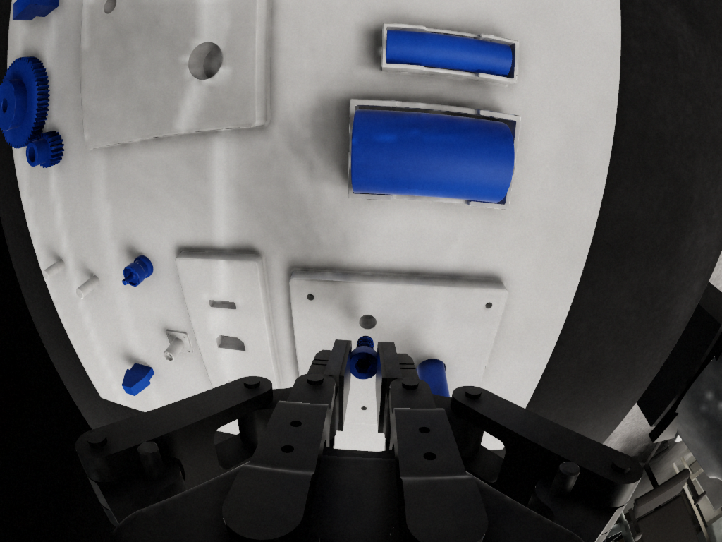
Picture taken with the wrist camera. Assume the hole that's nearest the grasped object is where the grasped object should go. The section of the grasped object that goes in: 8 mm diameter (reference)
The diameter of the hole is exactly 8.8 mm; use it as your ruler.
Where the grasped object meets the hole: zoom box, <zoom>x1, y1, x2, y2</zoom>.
<zoom>320, 280, 430, 390</zoom>
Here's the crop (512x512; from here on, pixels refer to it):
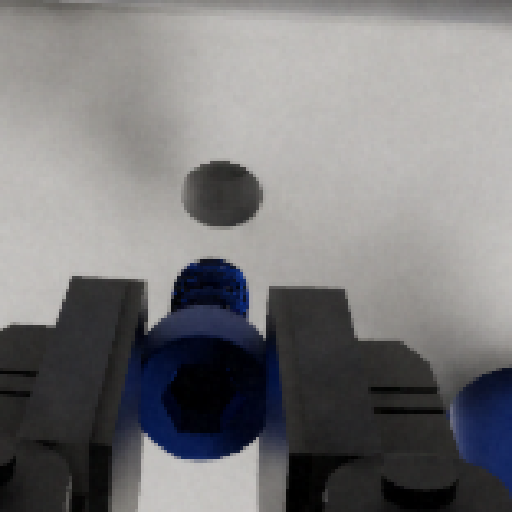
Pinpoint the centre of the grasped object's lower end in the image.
(210, 292)
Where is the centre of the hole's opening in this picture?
(220, 195)
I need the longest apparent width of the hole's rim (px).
81
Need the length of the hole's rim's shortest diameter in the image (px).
65
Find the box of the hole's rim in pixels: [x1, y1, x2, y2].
[180, 162, 261, 227]
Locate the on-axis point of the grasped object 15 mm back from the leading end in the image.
(206, 345)
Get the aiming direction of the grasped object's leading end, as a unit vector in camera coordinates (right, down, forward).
[0.04, -0.13, 0.99]
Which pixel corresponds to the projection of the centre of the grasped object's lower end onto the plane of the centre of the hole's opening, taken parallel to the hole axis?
(216, 226)
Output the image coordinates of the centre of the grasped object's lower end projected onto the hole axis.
(215, 261)
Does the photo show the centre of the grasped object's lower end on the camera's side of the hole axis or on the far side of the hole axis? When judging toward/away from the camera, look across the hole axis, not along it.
Far side
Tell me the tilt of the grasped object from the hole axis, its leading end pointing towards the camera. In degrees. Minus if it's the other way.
-20
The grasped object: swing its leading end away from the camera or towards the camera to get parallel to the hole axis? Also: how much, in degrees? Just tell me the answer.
20° towards
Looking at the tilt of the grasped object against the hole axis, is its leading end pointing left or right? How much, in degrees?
0°
